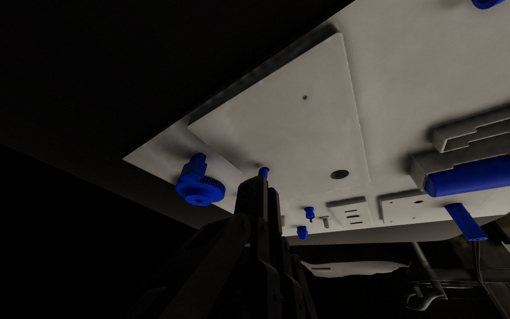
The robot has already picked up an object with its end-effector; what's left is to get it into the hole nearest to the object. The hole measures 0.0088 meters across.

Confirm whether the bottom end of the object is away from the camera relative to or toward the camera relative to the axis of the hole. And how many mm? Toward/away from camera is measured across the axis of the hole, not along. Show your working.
Leading end at (263, 170), hole at (264, 169)
Gap along the axis ≈ 5.4 mm
Pushed straight in, it lands at (263, 166)
Its miss has a component of 3.8 px toward the camera
Scale that way ≈ 0.6 px/mm
Offset = 3.8 / 0.6 = 6.3 mm
So: toward, 6.3 mm

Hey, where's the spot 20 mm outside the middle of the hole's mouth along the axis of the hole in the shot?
(264, 188)

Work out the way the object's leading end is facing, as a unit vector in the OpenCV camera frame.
[0.18, -0.73, 0.66]
